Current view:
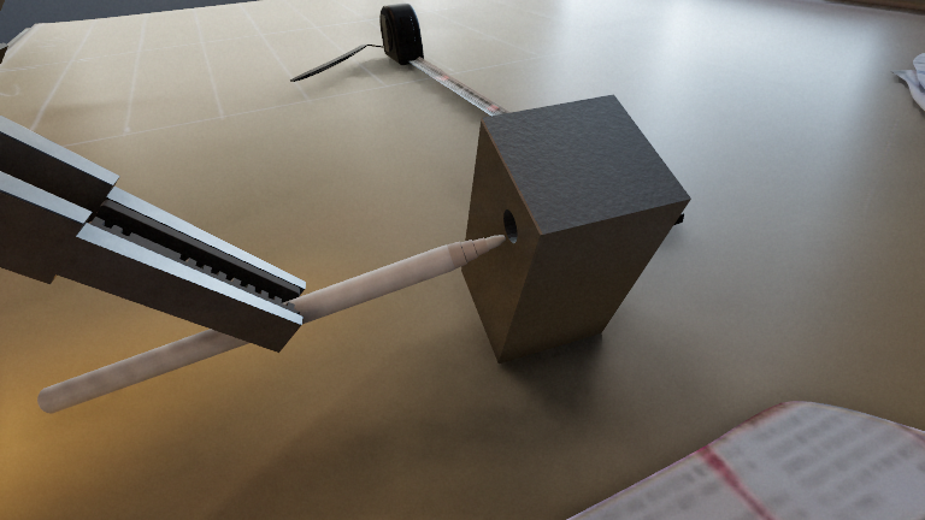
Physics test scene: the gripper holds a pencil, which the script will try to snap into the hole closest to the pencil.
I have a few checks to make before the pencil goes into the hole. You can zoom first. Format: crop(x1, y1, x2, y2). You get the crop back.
crop(400, 180, 540, 320)
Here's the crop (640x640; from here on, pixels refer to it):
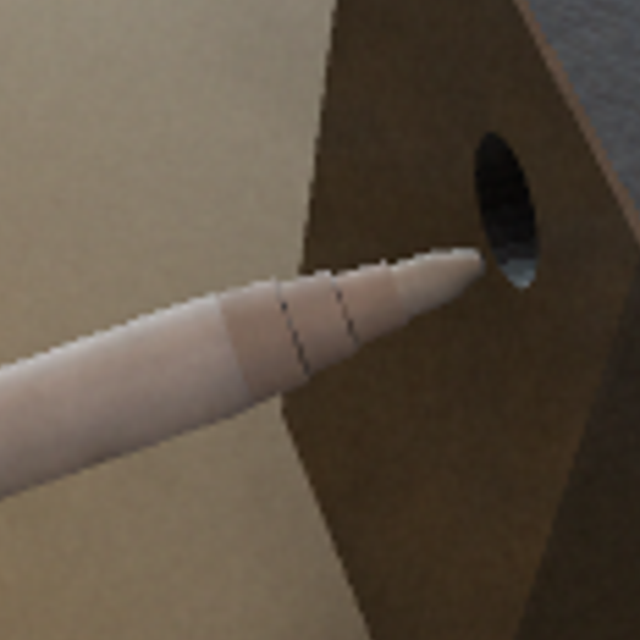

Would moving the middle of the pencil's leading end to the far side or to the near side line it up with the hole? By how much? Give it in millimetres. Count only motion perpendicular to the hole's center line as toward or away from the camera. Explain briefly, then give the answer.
Leading end at (485, 261), hole at (505, 210)
Gap along the axis ≈ 1.9 mm
Pushed straight in, it lands at (513, 254)
Its miss has a component of 2.8 px to the far side
Scale that way ≈ 5.28 px/mm
Offset = 2.8 / 5.28 = 0.5 mm
So: near side, 0.5 mm

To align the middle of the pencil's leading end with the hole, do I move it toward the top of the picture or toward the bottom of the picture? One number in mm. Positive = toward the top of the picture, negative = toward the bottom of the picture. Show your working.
Leading end at (485, 261), hole at (505, 210)
Gap along the axis ≈ 1.9 mm
Pushed straight in, it lands at (513, 254)
Its miss has a component of 45.1 px toward the bottom of the picture
Scale that way ≈ 15.59 px/mm
Offset = 45.1 / 15.59 = 2.9 mm
So: 2.9

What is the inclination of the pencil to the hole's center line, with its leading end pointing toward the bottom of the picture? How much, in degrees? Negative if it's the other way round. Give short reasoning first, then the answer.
Leading end at (485, 261)
30 mm back along its center line: (45, 418)
If it were straight, that would be at (32, 369)
The difference has a component of 52.9 px toward the bottom of the picture
At about 15.94 px/mm, that's 52.9 / 15.94 = 3.3 mm
Its back end leans asin(3.3 / 30) = 6° that way, so its leading end points toward the top of the picture
So: -6

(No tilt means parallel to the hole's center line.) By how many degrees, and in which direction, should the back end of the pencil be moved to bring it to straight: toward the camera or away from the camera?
15°, toward the camera
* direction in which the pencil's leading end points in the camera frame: [0.94, -0.34, -0.02]
